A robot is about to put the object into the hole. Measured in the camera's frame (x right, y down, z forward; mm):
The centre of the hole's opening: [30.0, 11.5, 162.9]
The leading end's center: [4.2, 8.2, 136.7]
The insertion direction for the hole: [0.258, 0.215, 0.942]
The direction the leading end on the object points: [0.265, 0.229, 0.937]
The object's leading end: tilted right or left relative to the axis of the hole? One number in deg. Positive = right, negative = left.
0.4

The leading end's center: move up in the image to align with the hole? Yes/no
yes

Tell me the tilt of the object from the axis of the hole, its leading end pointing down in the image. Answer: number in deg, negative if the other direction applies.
0.9

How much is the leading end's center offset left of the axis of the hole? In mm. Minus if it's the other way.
18.2
